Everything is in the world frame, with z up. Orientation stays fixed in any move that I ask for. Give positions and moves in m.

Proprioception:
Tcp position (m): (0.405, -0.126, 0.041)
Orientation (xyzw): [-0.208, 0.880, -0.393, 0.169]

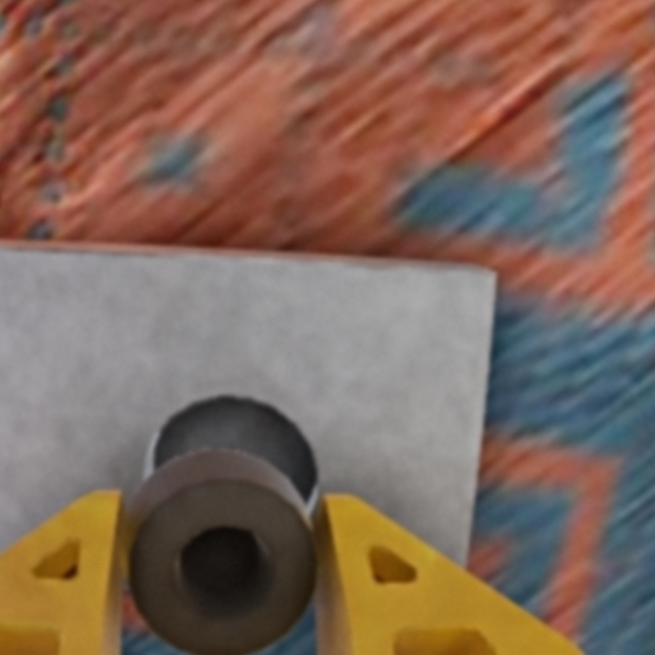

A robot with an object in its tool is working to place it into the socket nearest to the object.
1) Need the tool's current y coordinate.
-0.126
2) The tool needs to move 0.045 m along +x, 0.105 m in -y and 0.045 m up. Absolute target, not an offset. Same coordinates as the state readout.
(0.450, -0.231, 0.086)
